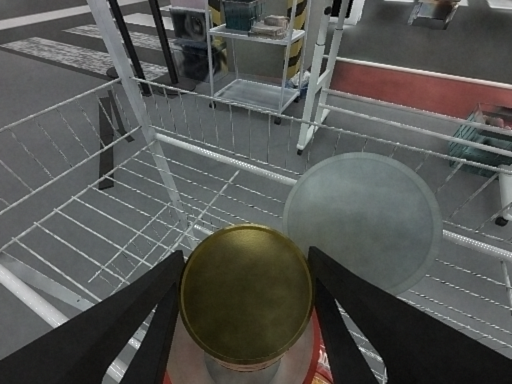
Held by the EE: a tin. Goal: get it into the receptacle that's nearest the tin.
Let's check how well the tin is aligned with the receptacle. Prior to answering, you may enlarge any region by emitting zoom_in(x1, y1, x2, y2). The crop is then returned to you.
zoom_in(100, 84, 400, 384)
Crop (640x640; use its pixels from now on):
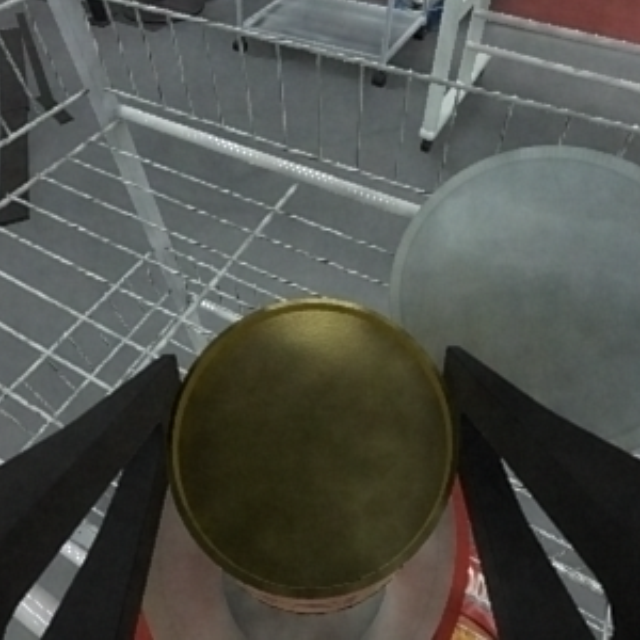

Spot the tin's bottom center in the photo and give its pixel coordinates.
[314, 472]

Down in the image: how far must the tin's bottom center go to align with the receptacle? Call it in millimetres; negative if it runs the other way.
7

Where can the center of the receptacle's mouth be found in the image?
[298, 508]

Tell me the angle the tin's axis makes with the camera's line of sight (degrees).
15°

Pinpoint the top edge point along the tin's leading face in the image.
[317, 368]

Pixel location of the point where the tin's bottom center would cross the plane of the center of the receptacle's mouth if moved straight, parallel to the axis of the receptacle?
[315, 479]

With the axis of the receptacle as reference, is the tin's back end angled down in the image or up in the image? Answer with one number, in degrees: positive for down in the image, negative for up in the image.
0

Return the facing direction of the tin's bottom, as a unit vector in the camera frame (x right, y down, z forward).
[-0.02, 0.67, 0.75]

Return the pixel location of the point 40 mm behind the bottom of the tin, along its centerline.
[313, 418]

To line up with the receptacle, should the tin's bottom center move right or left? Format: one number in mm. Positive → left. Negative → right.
4

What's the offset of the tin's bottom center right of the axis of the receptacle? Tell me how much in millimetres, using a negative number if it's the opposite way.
4

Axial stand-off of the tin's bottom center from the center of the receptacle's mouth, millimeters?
Unclear from nearly end-on: probably 0 to 14 mm. A side view would help.

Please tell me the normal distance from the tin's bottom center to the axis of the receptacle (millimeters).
8 mm
